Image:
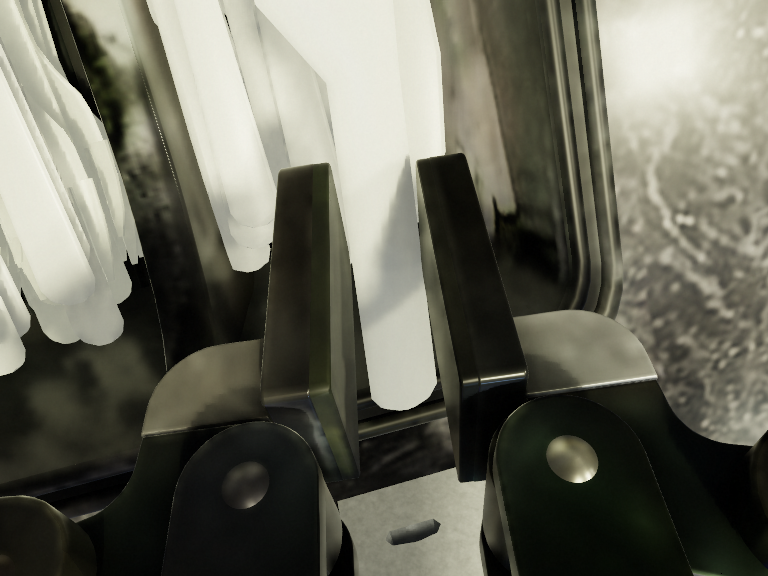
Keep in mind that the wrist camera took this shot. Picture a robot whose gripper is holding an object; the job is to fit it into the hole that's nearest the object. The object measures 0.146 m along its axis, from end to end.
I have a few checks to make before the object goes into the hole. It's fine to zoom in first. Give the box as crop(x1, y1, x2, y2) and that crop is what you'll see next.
crop(210, 186, 600, 576)
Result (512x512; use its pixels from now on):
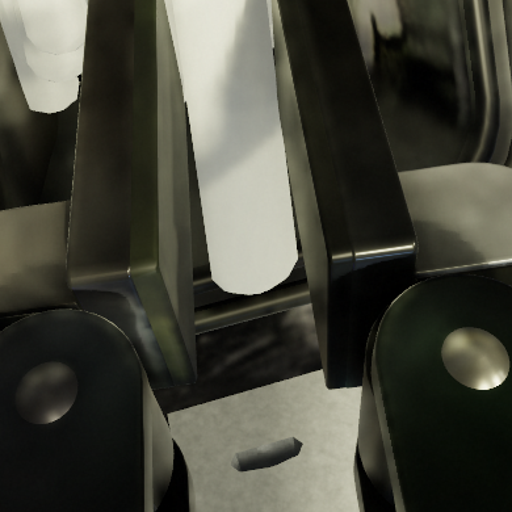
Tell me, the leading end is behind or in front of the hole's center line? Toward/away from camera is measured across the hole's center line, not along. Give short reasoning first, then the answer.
Leading end at (259, 289), hole at (267, 456)
Gap along the axis ≈ 66.1 mm
Pushed straight in, it lands at (285, 429)
Its miss has a component of 21.3 px away from the viewer
Scale that way ≈ 4.76 px/mm
Offset = 21.3 / 4.76 = 4.5 mm
Final answer: behind
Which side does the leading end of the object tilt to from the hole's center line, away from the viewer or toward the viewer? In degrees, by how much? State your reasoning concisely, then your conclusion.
Leading end at (259, 289)
30 mm back along its center line: (235, 150)
If it were straight, that would be at (238, 175)
The difference has a component of 26.3 px away from the viewer
At about 6.47 px/mm, that's 26.3 / 6.47 = 4.1 mm
Its back end leans asin(4.1 / 30) = 8° that way, so its leading end points toward the viewer
Final answer: 8° toward
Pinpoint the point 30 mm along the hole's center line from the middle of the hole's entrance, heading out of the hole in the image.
(254, 407)
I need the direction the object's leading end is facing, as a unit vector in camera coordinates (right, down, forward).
[0.13, 0.72, 0.68]
